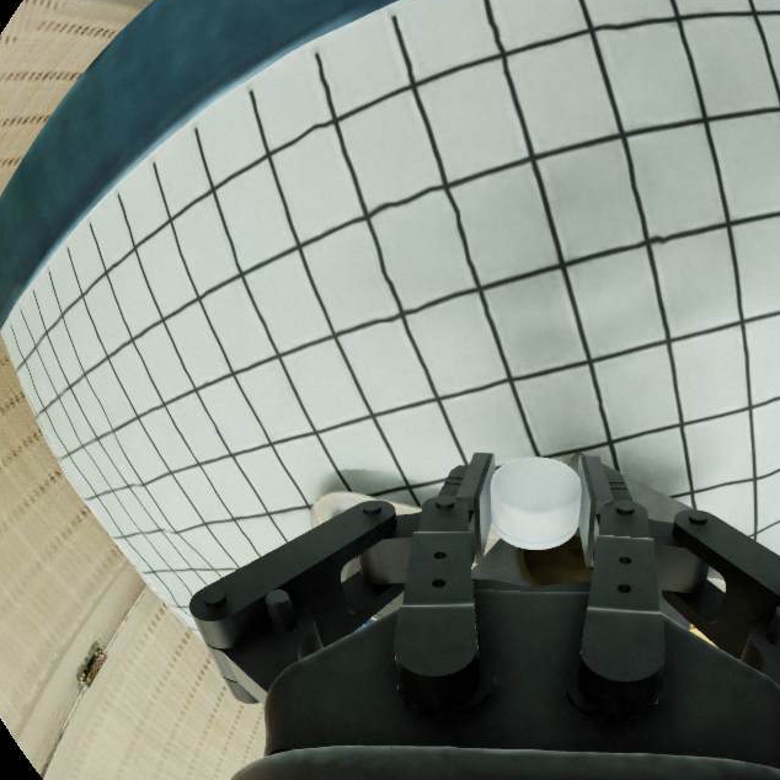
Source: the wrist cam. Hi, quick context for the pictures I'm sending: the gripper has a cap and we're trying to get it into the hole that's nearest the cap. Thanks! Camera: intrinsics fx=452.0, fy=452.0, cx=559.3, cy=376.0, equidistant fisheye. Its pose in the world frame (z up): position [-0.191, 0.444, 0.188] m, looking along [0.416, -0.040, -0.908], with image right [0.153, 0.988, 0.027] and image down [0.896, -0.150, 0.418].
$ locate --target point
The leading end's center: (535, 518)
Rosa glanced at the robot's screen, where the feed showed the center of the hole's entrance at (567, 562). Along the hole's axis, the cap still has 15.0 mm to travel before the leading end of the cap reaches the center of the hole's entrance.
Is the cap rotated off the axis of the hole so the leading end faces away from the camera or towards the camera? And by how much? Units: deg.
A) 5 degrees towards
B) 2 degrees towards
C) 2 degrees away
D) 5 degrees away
D

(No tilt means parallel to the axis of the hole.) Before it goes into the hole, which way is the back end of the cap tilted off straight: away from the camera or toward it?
The back end is tilted 5° toward the camera.

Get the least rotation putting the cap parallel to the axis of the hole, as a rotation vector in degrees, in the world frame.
[0, 0, -15]

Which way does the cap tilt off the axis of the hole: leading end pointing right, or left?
Right

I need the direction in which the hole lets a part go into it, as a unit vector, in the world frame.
[0.90, -0.44, 0.00]

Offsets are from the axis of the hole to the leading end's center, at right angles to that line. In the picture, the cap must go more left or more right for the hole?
More right

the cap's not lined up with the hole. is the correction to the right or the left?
to the right
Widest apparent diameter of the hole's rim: 89 px
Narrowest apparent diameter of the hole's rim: 61 px
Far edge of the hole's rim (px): (577, 536)
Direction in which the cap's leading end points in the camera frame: [-0.05, 0.91, 0.42]
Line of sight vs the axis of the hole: 45 degrees
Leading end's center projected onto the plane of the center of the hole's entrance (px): (524, 546)
